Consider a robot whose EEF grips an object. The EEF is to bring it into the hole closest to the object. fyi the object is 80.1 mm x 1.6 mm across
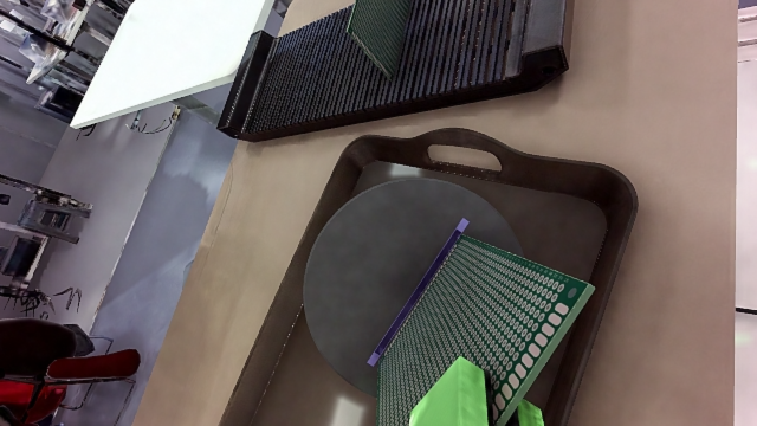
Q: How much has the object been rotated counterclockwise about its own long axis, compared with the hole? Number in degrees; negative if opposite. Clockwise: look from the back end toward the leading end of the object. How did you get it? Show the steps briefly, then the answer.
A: Across its leading end, its midline runs from (379,362) to (462,235)
Matched to the hole, that would run from (378,361) to (464,235)
So it's rolled about 1° counterclockwise
Answer: 1
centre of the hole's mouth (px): (418,292)
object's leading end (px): (421,299)
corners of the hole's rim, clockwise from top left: (456,228), (461,232), (379,355), (374,352)
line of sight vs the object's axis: 15 deg
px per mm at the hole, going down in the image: 1.8
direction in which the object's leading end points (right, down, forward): [0.02, -0.02, 1.00]
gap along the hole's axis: 12.1 mm
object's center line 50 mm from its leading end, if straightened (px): (443,332)
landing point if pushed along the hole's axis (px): (417,293)
